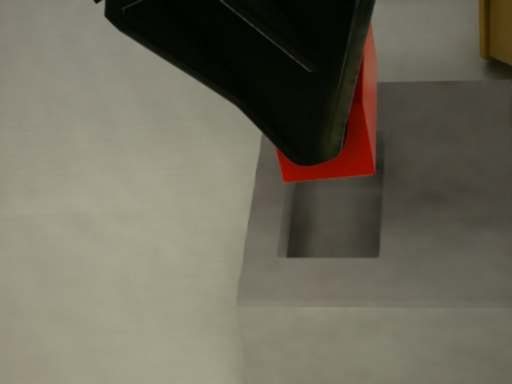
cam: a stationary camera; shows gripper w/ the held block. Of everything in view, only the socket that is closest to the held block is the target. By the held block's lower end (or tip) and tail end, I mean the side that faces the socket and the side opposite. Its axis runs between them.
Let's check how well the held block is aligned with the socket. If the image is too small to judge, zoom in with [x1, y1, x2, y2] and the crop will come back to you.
[190, 70, 490, 370]
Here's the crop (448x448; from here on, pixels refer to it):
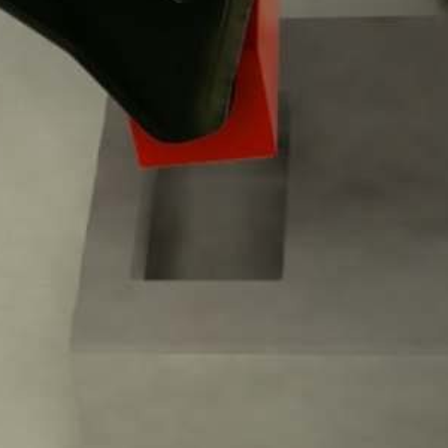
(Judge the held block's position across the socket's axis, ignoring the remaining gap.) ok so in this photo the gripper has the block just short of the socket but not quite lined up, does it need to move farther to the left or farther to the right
farther to the left
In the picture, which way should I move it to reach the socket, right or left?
left
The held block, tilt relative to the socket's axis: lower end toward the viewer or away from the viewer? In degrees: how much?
0.7° toward
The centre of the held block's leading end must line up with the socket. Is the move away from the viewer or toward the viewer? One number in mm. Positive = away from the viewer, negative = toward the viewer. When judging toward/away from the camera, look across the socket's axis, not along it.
-8.2
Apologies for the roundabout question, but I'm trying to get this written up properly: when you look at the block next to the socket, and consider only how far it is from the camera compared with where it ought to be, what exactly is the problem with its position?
It's too far from the camera
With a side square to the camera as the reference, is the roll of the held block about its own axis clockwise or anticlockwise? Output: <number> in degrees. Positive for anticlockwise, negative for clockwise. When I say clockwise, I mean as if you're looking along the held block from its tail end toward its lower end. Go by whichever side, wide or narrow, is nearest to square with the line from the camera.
-9.2
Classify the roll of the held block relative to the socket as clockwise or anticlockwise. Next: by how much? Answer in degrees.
1.4° anticlockwise
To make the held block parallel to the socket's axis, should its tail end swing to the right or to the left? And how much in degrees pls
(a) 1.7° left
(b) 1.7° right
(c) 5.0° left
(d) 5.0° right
d
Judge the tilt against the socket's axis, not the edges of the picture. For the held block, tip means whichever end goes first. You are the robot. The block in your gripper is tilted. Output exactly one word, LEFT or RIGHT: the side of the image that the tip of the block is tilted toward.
RIGHT
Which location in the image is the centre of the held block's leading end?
[213, 75]
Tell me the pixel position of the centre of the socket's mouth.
[214, 181]
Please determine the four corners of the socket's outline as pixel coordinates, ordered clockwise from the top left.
[153, 93], [291, 91], [282, 280], [129, 280]
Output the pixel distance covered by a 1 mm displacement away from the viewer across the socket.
3.5
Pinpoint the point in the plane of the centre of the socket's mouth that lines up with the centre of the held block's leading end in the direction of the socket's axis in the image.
[219, 152]
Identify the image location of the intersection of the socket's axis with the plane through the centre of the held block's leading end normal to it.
[207, 104]
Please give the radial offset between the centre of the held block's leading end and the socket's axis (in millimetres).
8.3
